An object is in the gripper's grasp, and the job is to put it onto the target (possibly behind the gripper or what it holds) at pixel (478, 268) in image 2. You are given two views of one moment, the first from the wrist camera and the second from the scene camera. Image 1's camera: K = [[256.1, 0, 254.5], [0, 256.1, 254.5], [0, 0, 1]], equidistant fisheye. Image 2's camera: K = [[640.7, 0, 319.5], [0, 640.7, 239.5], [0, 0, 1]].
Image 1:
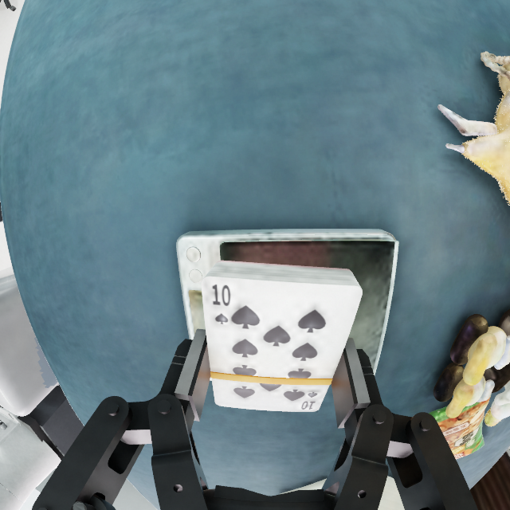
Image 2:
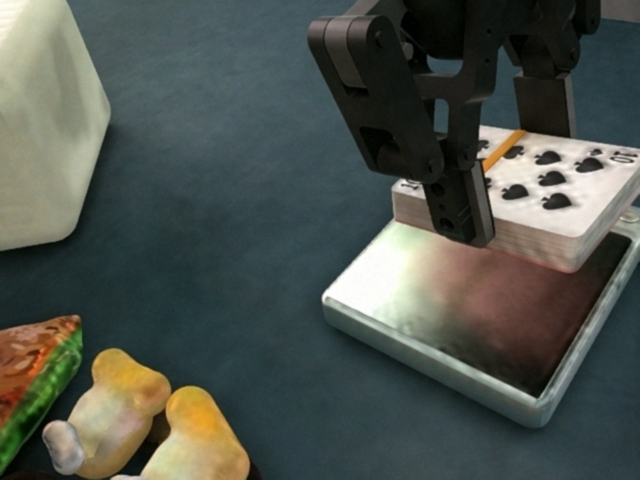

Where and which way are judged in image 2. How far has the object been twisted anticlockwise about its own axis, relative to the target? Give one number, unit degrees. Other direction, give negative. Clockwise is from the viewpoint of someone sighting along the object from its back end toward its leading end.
-5
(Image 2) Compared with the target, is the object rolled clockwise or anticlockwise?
Clockwise
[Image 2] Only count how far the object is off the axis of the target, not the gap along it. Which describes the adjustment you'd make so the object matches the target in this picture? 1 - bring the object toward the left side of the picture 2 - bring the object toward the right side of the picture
1
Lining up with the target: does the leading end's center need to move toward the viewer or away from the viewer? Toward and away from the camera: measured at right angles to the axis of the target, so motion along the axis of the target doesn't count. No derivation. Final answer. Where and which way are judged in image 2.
Toward
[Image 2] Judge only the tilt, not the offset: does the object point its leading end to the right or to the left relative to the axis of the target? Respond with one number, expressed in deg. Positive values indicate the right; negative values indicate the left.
10
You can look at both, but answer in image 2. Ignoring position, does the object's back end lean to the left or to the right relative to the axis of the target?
Left
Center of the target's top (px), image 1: (309, 323)
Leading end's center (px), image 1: (276, 341)
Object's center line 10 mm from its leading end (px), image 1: (275, 356)
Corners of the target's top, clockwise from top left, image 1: (218, 242), (398, 241), (373, 379), (231, 382)
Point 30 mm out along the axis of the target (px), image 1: (315, 354)
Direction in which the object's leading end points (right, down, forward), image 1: [0.08, -0.44, 0.89]
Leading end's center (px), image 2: (510, 204)
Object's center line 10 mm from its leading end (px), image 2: (507, 185)
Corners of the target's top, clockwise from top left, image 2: (438, 173), (633, 238), (535, 404), (322, 297)
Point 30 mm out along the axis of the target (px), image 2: (480, 216)
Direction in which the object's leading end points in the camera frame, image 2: [0.29, 0.77, 0.57]
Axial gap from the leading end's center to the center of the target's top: 23.9 mm
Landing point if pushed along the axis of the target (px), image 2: (507, 245)
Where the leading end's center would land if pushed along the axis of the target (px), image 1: (276, 317)
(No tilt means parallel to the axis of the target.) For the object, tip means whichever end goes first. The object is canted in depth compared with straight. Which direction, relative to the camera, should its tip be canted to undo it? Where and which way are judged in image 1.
Away from the camera
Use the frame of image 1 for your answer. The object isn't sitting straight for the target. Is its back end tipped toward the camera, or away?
Away
